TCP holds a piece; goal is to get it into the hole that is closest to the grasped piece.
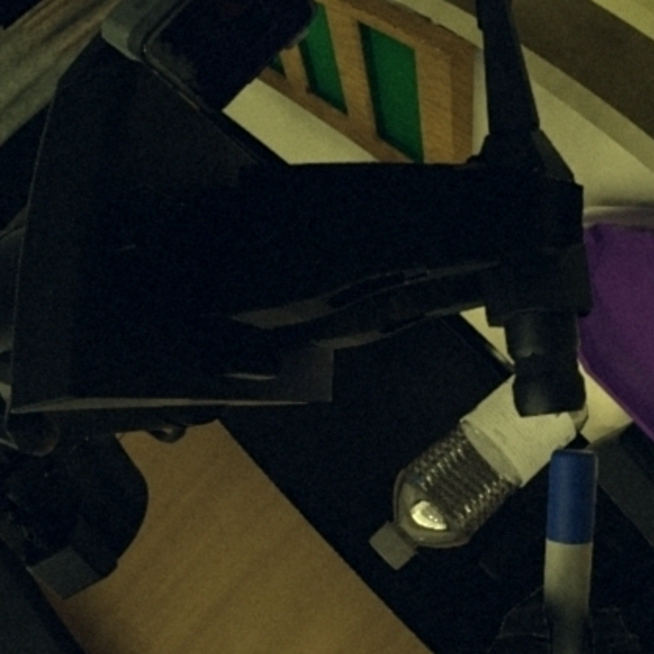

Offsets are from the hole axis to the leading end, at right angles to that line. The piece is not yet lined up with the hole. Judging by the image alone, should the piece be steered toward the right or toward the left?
Toward the left
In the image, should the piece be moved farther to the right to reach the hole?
No
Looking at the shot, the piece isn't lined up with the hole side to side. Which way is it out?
Right
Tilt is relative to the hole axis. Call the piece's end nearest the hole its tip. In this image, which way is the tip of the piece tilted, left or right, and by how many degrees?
Right, 10.1 degrees
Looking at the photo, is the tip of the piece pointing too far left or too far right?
It's pointing too far right.
